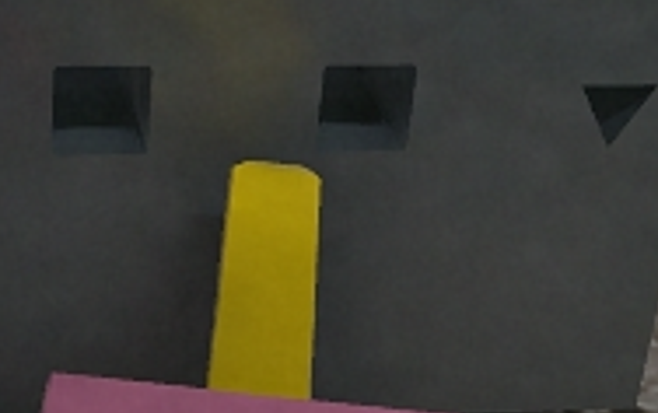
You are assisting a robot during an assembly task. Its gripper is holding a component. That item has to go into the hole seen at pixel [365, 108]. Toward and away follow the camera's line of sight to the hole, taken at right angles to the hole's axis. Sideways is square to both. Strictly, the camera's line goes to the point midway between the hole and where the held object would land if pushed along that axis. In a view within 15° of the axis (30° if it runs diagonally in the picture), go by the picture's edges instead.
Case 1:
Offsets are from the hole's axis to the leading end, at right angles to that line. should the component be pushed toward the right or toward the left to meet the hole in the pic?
toward the right
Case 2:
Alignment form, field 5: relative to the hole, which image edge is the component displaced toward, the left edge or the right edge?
Left edge
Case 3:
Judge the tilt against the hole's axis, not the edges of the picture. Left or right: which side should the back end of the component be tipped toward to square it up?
Right
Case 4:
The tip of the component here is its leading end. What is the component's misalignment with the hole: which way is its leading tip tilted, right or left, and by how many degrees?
Right, 14.5 degrees
